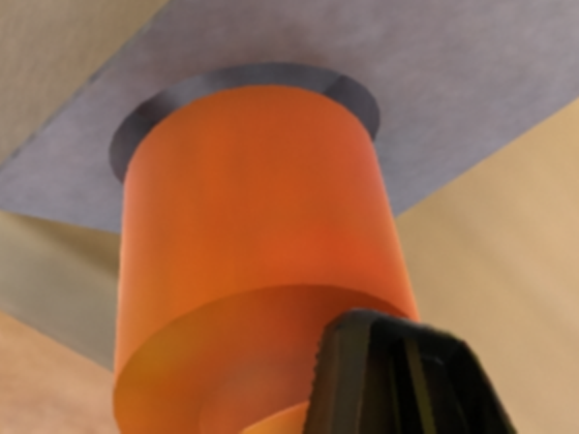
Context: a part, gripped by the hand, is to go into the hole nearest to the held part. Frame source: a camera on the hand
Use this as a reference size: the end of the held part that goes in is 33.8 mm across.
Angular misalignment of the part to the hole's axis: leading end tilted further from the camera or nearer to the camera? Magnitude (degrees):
further, 16 deg
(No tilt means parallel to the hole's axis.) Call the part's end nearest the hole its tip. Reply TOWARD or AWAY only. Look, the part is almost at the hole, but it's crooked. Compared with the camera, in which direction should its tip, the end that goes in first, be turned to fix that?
TOWARD
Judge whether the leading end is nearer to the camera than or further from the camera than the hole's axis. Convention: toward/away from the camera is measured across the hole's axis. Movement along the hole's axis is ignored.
nearer
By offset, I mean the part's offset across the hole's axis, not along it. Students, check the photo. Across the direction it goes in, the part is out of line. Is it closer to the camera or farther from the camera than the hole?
Closer
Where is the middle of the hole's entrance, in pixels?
(247, 143)
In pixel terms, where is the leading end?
(252, 182)
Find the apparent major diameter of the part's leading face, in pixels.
253 px
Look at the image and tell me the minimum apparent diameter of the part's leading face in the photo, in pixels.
179 px
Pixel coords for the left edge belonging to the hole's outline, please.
(110, 170)
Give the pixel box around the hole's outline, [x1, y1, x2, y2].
[109, 63, 379, 210]
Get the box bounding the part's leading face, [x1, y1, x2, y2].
[124, 84, 375, 268]
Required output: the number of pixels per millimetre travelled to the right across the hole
7.3
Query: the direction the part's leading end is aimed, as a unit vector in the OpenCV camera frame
[-0.15, -0.54, 0.83]
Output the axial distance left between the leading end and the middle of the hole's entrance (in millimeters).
7.2 mm
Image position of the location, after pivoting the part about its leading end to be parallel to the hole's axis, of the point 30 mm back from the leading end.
(295, 423)
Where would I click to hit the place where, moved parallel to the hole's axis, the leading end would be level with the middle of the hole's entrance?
(243, 135)
